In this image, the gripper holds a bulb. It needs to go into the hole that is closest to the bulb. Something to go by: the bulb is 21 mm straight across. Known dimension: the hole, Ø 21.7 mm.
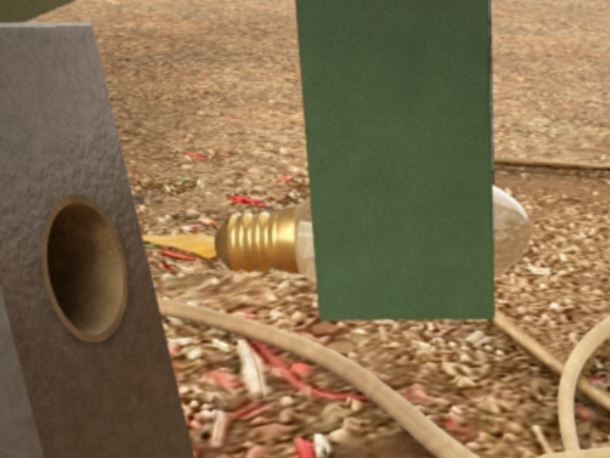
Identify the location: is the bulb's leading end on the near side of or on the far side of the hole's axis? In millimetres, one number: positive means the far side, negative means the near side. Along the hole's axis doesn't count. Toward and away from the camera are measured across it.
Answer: 0.1
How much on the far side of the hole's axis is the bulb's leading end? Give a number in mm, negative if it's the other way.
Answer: 0.1
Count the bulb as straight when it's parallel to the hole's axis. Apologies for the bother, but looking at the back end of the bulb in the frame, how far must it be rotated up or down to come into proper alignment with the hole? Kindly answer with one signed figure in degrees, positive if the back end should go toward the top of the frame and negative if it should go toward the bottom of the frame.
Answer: +7°
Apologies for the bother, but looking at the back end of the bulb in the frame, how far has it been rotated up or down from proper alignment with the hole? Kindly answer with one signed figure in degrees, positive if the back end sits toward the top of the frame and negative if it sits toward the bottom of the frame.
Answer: -7°
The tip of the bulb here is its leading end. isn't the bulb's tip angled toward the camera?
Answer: yes
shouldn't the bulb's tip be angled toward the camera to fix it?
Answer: no
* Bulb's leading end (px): (216, 244)
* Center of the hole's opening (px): (87, 268)
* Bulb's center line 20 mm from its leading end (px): (344, 238)
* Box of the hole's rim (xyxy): [47, 203, 123, 334]
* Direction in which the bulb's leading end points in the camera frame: [-0.98, 0.04, 0.22]
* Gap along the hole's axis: 24.0 mm
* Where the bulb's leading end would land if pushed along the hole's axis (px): (87, 266)
